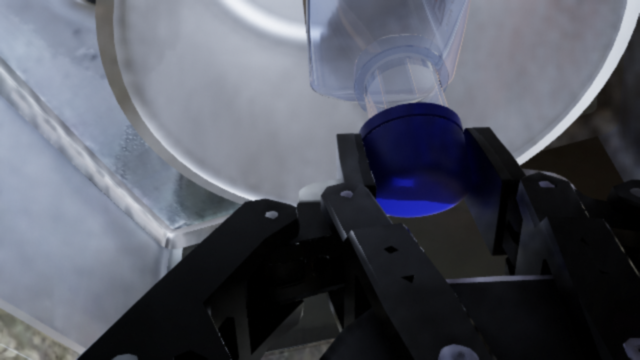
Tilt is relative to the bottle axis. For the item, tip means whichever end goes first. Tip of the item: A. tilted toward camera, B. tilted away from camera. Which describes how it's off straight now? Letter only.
A
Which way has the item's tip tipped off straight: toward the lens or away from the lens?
Toward the lens, by 9°.
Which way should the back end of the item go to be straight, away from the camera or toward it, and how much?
Toward the camera, 9 degrees.
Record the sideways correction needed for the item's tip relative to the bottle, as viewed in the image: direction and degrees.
Left, 4°
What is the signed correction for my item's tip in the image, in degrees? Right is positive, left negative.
-4°
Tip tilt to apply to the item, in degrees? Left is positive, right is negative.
+4°
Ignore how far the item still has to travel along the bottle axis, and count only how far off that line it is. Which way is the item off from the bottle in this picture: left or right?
left
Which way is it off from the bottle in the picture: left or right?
Left
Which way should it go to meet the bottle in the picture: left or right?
Right
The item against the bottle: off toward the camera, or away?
toward the camera
